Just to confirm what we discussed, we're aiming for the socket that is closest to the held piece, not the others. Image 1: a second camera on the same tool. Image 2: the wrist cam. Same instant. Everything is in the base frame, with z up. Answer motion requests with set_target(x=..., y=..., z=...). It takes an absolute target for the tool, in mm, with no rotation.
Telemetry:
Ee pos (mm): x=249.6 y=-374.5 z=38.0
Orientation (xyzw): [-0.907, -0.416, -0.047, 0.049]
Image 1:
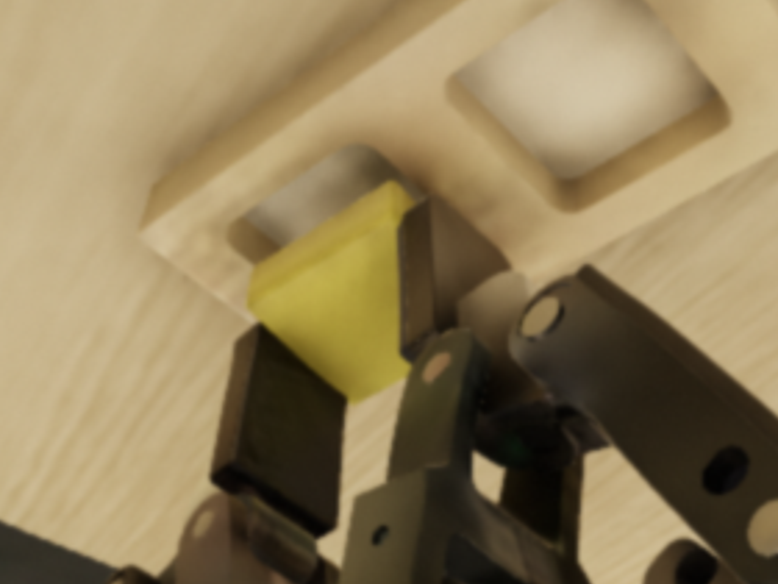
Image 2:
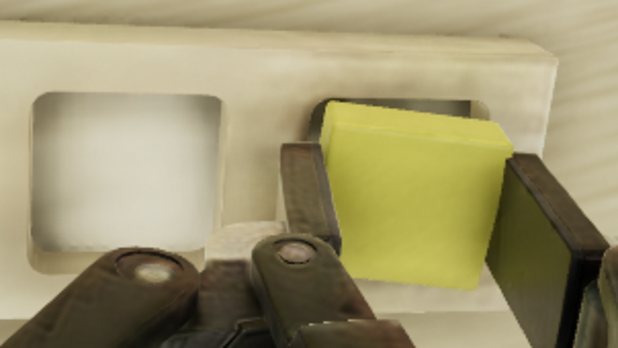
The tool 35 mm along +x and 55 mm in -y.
set_target(x=284.6, y=-429.5, z=38.0)
